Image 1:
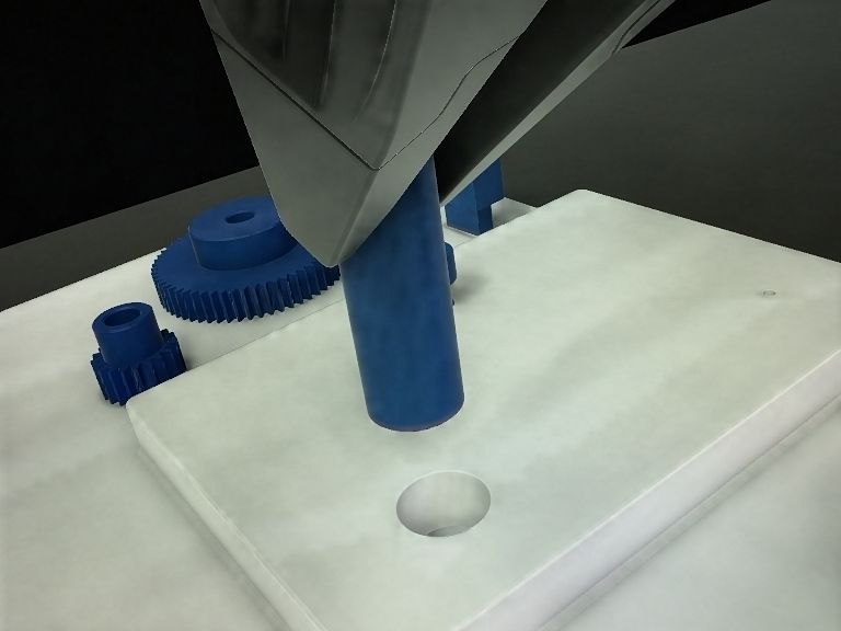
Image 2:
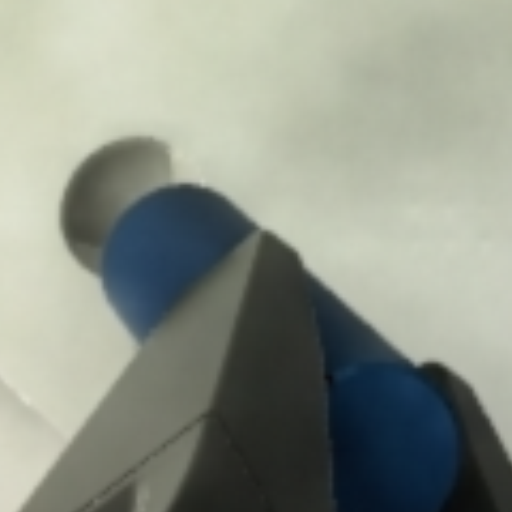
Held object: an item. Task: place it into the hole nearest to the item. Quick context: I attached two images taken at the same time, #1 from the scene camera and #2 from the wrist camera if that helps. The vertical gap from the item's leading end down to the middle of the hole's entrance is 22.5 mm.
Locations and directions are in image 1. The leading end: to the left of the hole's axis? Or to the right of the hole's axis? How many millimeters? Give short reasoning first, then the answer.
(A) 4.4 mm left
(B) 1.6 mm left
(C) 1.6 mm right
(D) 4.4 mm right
Leading end at (415, 404), hole at (443, 501)
Gap along the axis ≈ 22.5 mm
Pushed straight in, it lands at (434, 507)
Its miss has a component of 9.2 px to the left
Scale that way ≈ 5.64 px/mm
Offset = 9.2 / 5.64 = 1.6 mm
Answer: B
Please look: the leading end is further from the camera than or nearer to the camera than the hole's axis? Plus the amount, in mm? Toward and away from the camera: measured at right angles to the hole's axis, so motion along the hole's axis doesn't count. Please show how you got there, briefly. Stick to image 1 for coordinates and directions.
Image 1: leading end at (415, 404), hole at (443, 501)
Image 2: leading end at (176, 259), hole at (134, 210)
Let g be the gap along the axis, d the offset away from image 1's camera, and s the offset to the right in image 1
s ≈ -1.6 mm
In image 1 it looks 16.2 mm out along the axis: 0.75 g + 0.66 d = 16.2
In image 2 it looks -0.1 mm across the axis (right is positive): 0.87 d - 0.48 s = -0.1
Solving: g = 22.5 mm, d = -1.0 mm
Answer: 1.0 mm nearer
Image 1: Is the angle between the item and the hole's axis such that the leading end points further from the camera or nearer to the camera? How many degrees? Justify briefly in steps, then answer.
Leading end at (415, 404)
30 mm back along its center line: (388, 237)
If it were straight, that would be at (385, 239)
The difference has a component of 1.5 px further from the camera
At about 2.74 px/mm, that's 1.5 / 2.74 = 0.5 mm
Its back end leans asin(0.5 / 30) = 1° that way, so its leading end points nearer to the camera
Answer: 1° nearer
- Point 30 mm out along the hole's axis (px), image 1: (418, 361)
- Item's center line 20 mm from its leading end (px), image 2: (240, 329)
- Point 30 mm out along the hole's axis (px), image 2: (210, 295)
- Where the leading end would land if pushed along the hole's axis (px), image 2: (122, 199)
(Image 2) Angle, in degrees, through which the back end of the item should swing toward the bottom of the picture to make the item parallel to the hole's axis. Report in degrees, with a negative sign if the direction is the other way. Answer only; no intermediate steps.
-1
